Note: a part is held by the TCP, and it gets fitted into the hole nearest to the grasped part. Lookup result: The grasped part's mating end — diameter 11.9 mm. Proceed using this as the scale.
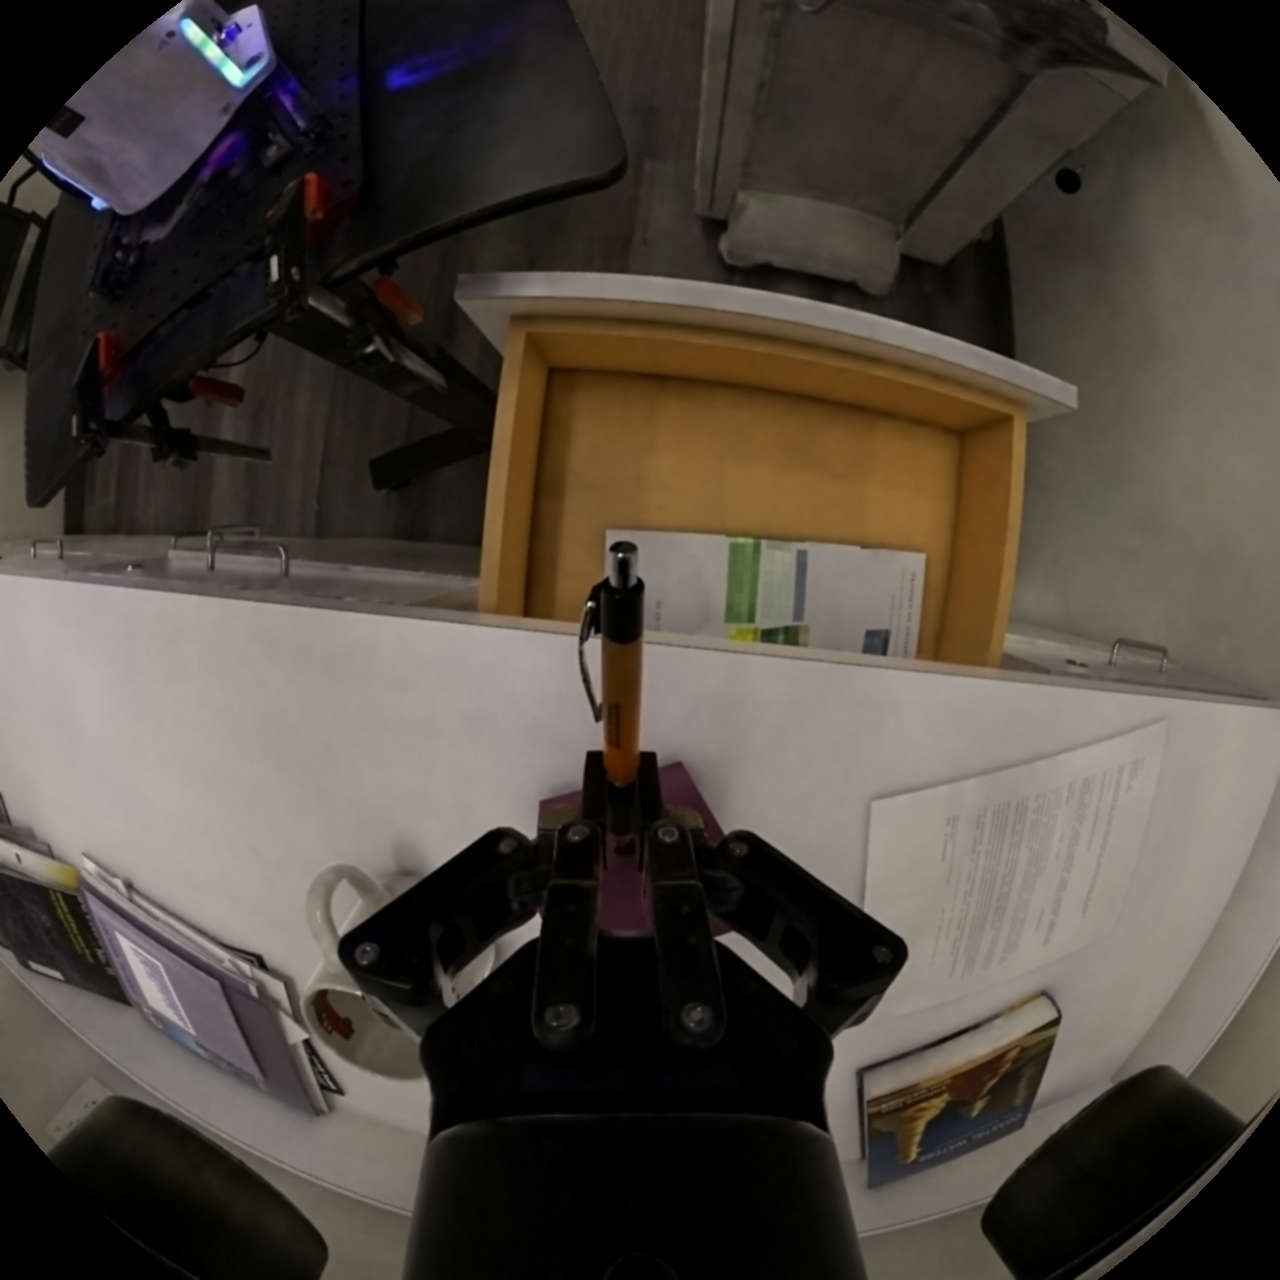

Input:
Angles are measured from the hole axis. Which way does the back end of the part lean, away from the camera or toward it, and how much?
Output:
Toward the camera, 34 degrees.

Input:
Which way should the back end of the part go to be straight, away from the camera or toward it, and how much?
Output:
Away from the camera, 34 degrees.

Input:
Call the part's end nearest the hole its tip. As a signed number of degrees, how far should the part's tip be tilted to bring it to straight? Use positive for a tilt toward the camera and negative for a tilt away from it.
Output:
+34°

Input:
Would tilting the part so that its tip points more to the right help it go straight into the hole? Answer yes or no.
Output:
yes

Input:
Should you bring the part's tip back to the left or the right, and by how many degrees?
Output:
The right, 8°

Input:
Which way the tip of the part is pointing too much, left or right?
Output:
It points too much to the left.

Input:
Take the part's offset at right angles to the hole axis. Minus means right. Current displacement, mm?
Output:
3.1 mm

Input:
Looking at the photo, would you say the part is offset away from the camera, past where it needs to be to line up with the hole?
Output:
No

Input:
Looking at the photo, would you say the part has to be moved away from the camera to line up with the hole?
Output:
Yes

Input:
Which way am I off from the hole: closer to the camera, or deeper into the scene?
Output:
Closer to the camera.
